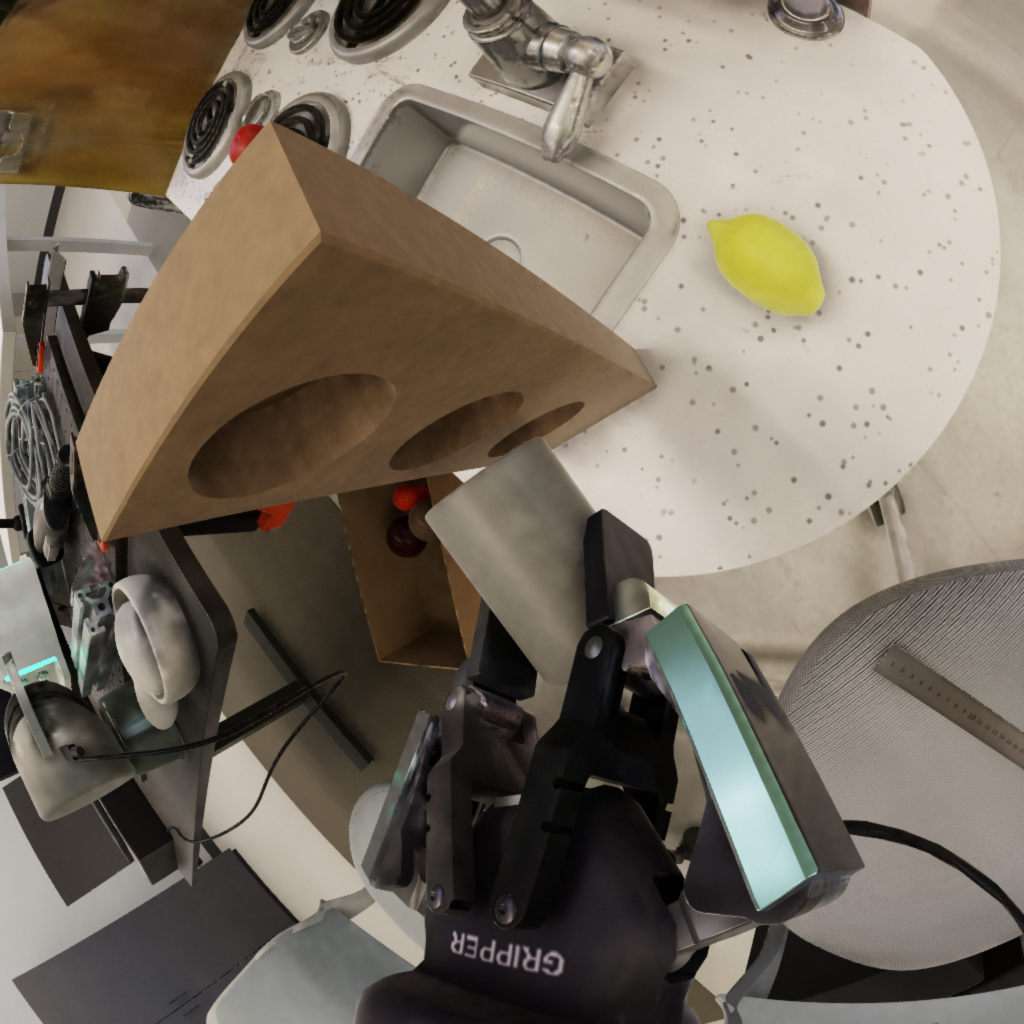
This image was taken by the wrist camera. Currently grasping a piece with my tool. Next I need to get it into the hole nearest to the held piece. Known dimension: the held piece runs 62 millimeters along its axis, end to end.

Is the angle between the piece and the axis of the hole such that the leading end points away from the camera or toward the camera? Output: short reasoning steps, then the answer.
Leading end at (481, 475)
50 mm back along its center line: (578, 610)
If it were straight, that would be at (560, 624)
The difference has a component of 1.8 px away from the camera
At about 0.58 px/mm, that's 1.8 / 0.58 = 3.1 mm
Its back end leans asin(3.1 / 50) = 4° that way, so its leading end points toward the camera
Answer: Toward
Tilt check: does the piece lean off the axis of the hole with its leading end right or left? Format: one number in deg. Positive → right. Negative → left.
-8
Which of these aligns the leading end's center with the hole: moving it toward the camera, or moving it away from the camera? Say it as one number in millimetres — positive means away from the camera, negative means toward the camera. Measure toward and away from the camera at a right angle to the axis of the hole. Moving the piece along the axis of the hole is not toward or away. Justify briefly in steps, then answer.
Leading end at (481, 475), hole at (457, 433)
Gap along the axis ≈ 13.6 mm
Pushed straight in, it lands at (461, 436)
Its miss has a component of 4.8 px away from the camera
Scale that way ≈ 0.8 px/mm
Offset = 4.8 / 0.8 = 6.0 mm
Answer: -6.0
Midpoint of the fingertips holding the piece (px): (566, 561)
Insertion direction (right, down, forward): [-0.47, -0.88, 0.06]
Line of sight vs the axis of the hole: 76 degrees
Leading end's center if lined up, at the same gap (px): (479, 473)
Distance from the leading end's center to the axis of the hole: 6.0 mm
